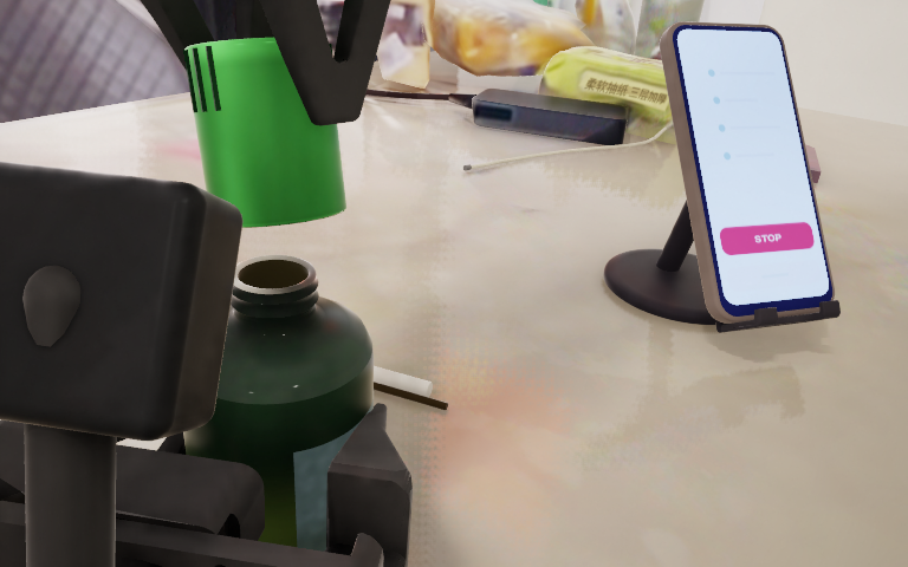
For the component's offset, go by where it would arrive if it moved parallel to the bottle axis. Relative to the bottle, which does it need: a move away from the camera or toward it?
away
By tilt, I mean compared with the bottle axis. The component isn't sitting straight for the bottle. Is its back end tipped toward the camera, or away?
Away
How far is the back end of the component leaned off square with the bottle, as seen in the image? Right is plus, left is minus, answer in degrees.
-5°
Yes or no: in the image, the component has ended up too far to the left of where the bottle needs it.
No
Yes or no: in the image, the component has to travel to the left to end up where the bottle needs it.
Yes
